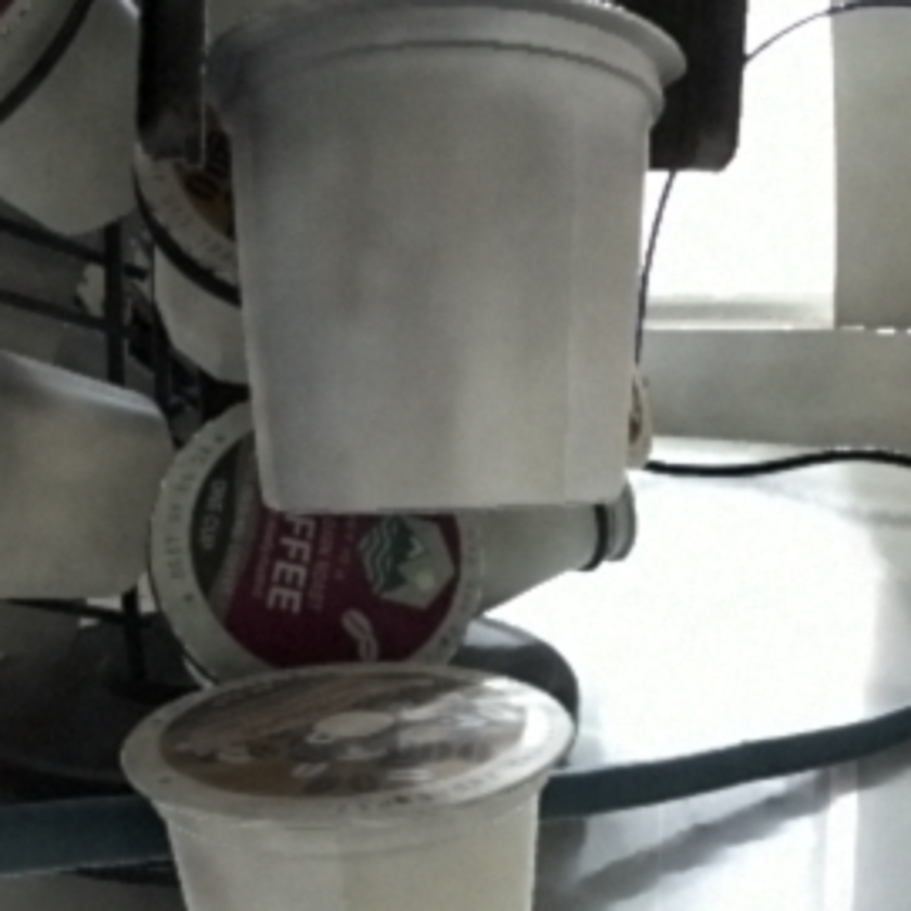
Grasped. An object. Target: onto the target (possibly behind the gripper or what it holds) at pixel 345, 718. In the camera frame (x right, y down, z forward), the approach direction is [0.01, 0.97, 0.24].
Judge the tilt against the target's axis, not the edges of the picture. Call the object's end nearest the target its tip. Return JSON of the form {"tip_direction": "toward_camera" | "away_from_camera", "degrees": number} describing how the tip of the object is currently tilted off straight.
{"tip_direction": "toward_camera", "degrees": 5}
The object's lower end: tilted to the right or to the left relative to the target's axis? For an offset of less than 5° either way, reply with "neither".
neither
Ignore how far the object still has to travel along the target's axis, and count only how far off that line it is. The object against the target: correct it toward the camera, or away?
away
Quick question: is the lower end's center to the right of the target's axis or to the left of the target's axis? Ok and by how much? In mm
11.8 mm right
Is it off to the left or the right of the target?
right
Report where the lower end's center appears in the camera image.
(445,501)
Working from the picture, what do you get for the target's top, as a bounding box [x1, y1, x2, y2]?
[122, 655, 570, 812]
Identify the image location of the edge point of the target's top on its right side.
(569,706)
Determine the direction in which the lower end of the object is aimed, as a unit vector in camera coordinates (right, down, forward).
[0.02, 0.99, 0.16]
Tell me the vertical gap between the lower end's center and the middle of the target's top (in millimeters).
24.4
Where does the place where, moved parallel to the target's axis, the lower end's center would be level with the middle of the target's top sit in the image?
(453,727)
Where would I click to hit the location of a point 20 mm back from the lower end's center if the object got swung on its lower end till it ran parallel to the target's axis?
(440,305)
